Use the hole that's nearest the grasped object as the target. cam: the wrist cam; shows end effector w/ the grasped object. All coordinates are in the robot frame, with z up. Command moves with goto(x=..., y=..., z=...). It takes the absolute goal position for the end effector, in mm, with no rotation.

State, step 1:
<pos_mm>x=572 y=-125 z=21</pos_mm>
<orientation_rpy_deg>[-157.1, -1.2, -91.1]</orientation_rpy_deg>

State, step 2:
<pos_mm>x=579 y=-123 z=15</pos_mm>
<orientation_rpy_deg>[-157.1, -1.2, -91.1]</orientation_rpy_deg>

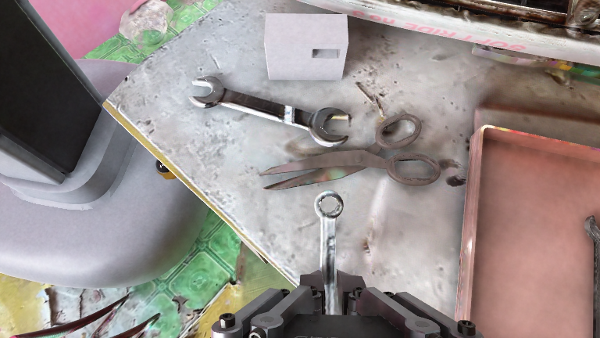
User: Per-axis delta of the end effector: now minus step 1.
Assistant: x=7 y=2 z=-6
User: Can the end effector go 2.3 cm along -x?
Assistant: goto(x=556, y=-123, z=15)
